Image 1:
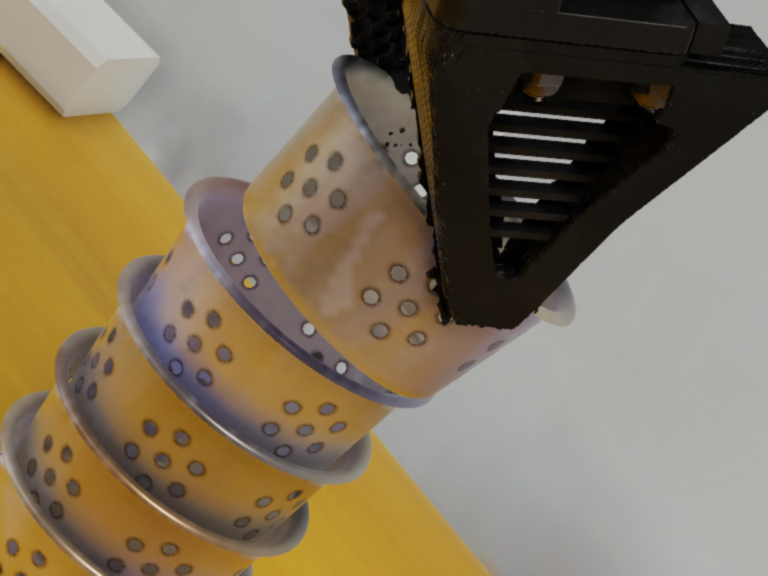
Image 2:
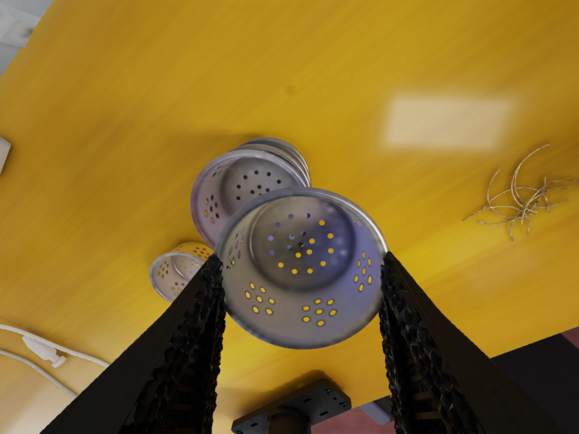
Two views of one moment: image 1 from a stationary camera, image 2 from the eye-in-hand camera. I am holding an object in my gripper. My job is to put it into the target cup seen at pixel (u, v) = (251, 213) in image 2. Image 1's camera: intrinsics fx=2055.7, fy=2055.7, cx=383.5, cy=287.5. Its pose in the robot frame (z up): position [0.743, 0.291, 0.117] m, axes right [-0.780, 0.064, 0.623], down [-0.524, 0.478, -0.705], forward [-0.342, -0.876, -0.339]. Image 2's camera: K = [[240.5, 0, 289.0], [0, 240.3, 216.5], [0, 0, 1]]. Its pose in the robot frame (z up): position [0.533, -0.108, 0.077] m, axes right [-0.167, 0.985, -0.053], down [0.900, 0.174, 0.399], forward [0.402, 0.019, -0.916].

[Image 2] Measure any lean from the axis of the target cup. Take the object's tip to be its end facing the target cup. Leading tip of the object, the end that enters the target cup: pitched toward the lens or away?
Away
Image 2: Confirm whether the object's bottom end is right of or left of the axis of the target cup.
right
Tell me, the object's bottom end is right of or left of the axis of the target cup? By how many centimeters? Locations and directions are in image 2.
right, 3.1 cm
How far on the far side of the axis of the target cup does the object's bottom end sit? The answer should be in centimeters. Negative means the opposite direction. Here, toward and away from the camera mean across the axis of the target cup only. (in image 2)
0.5
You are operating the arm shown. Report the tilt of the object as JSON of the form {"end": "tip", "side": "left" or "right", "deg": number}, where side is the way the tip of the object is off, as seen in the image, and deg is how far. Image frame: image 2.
{"end": "tip", "side": "right", "deg": 2}
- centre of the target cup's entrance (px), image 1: (317, 287)
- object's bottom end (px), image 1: (336, 294)
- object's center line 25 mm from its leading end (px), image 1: (421, 219)
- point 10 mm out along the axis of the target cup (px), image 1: (344, 256)
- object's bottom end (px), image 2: (300, 244)
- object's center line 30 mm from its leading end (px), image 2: (300, 269)
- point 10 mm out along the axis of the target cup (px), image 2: (248, 220)
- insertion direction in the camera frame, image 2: [0.05, -0.40, 0.92]
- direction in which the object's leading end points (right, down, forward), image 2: [0.05, -0.26, 0.96]
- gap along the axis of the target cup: 1.4 cm
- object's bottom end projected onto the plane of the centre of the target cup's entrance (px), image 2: (300, 232)
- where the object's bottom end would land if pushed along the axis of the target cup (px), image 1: (297, 339)
